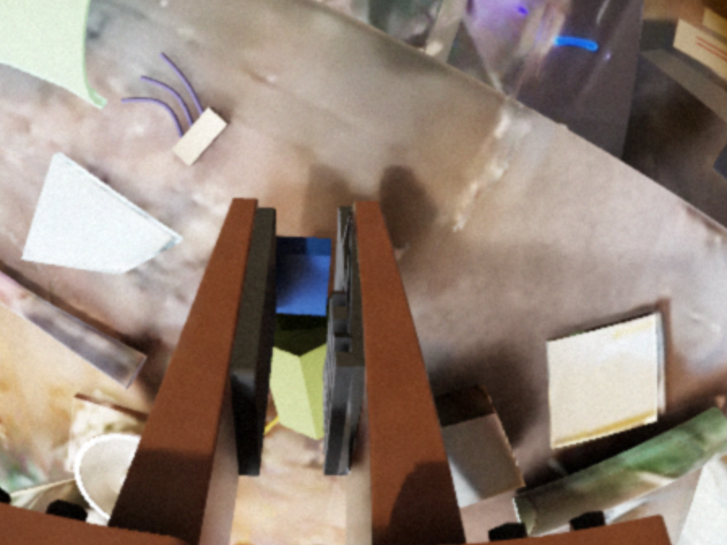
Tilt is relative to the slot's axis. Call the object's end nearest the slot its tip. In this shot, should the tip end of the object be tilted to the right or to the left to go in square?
It should be tilted to the right.
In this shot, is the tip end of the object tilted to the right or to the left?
It's tilted to the left.
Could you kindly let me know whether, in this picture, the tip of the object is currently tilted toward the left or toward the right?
The tip is tilted toward the left.
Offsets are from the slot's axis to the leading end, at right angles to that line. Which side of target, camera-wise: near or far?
Near.
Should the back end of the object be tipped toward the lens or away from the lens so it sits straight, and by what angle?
Away from the lens, 13°
